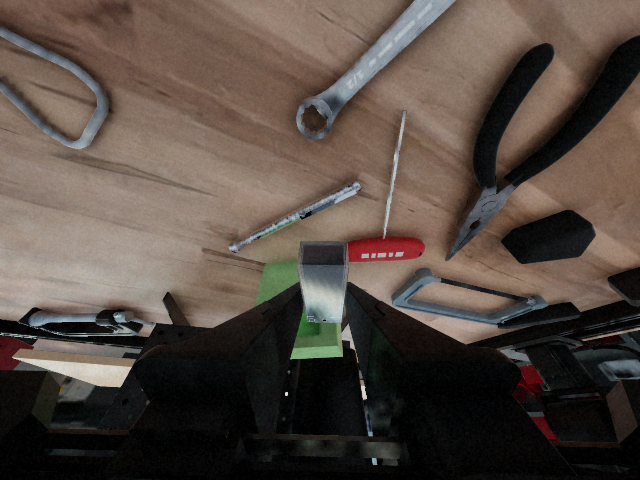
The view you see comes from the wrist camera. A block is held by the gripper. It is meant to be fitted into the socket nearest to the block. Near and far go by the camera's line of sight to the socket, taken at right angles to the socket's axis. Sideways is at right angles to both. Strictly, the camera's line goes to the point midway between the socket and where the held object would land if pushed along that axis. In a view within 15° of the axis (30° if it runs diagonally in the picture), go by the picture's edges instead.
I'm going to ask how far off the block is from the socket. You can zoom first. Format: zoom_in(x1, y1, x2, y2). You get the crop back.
zoom_in(250, 240, 390, 380)
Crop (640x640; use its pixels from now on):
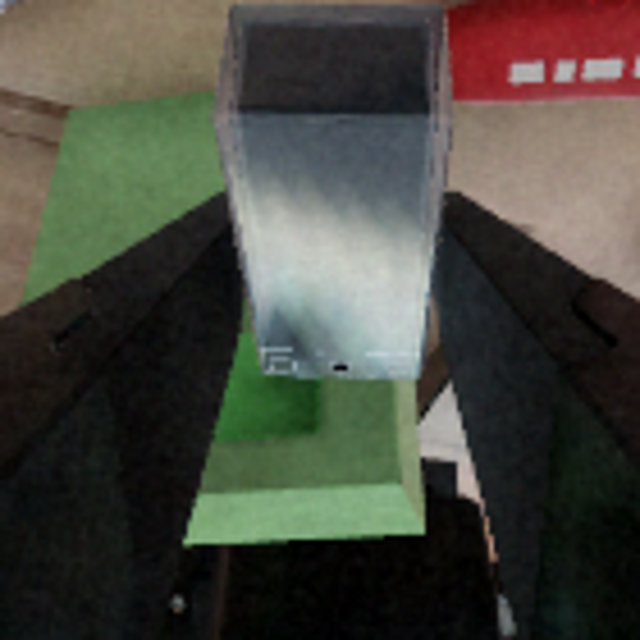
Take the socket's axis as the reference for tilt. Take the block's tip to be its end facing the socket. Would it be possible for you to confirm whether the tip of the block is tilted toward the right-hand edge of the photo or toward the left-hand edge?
It is tilted toward the left-hand edge.
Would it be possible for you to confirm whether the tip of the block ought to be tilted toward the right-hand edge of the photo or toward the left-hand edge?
It ought to be tilted toward the right-hand edge.
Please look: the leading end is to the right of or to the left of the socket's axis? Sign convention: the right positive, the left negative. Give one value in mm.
18
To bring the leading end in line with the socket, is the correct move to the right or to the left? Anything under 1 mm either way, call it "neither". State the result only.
Left
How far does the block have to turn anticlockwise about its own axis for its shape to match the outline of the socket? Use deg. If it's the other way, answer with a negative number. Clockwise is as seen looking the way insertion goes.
1.7
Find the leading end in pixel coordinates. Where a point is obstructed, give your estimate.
[342, 324]
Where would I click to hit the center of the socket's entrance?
[251, 383]
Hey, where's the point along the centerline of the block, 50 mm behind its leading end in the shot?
[336, 134]
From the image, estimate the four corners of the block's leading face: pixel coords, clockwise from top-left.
[268, 273], [417, 276], [422, 381], [260, 377]
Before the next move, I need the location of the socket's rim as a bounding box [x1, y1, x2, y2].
[175, 326, 322, 444]
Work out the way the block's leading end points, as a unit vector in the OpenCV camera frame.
[0.03, 0.71, 0.71]
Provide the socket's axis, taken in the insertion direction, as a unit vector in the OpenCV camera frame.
[0.21, 0.68, 0.71]
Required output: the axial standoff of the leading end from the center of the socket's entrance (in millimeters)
21 mm
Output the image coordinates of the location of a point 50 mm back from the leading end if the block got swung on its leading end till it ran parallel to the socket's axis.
[260, 148]
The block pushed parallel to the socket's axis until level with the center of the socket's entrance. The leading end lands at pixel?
[365, 374]
